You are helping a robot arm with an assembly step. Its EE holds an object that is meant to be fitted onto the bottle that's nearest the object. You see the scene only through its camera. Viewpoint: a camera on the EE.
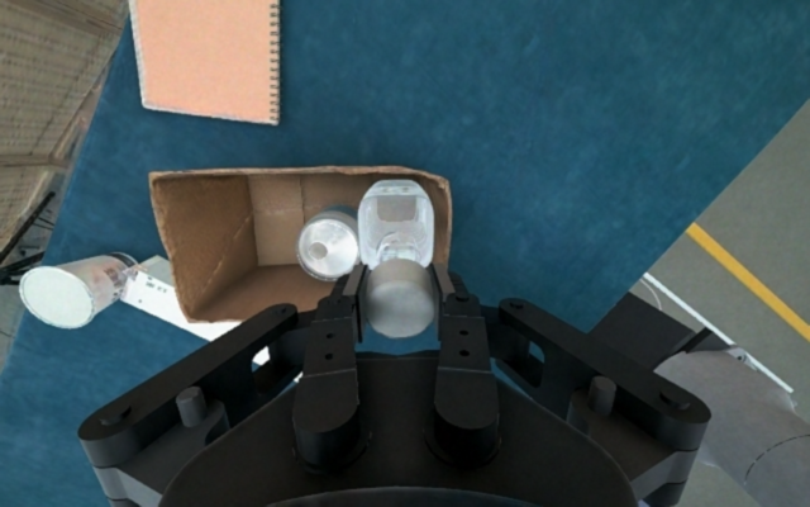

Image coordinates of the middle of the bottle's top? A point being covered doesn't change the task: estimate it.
x=399, y=260
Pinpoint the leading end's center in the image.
x=399, y=286
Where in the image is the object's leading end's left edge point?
x=366, y=286
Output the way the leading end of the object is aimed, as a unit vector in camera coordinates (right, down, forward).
[-0.01, -0.46, 0.89]
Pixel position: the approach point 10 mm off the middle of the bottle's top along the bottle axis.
x=399, y=266
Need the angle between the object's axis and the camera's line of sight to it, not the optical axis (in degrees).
34°
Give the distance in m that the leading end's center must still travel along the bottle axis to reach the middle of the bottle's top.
0.032 m
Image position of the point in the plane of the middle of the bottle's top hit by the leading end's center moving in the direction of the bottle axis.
x=399, y=264
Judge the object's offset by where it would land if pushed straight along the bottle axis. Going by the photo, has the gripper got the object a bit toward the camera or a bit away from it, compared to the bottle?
A bit away from the camera, 2 mm.
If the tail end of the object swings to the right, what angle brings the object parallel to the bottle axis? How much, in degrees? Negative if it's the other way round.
1
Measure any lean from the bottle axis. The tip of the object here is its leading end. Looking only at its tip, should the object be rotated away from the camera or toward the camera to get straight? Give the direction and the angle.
Away from the camera, 9°
